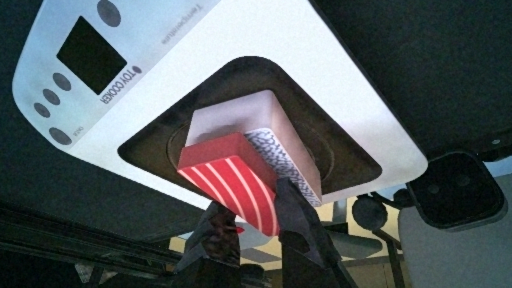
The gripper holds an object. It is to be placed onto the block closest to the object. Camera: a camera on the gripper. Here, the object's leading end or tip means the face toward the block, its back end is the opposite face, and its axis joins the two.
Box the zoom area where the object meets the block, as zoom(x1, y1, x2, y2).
zoom(130, 18, 400, 288)
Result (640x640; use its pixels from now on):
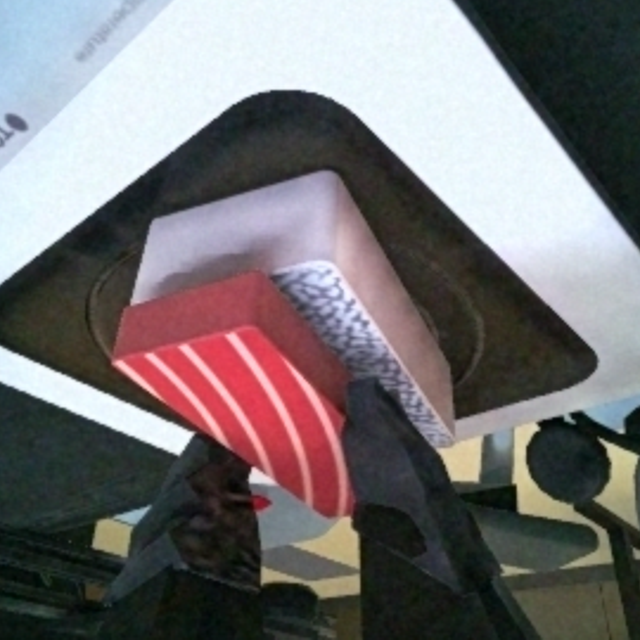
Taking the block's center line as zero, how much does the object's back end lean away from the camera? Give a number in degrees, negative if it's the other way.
-1
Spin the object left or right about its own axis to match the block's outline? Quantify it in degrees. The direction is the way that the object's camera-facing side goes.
1° right
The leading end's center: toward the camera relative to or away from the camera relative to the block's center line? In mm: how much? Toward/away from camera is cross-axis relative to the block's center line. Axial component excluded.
2.4 mm toward
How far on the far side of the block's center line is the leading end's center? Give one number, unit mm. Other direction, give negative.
-2.4
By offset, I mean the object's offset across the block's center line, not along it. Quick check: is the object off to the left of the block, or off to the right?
It's off to the left.
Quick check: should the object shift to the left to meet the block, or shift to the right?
It should shift to the right.
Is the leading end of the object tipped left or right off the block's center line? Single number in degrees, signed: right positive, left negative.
-1
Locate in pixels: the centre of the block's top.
(315, 388)
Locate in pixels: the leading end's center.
(302, 397)
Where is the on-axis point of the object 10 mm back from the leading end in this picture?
(299, 446)
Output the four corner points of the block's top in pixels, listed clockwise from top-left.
(119, 309), (329, 256), (460, 447), (307, 466)
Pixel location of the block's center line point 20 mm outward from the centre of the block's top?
(309, 489)
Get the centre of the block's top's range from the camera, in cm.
13.0 cm
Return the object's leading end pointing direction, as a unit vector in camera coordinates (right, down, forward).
[0.05, -0.81, 0.59]
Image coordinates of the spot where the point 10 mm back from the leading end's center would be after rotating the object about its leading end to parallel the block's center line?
(299, 446)
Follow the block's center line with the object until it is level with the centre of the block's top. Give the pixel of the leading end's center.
(303, 382)
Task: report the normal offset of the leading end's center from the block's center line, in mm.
3.4
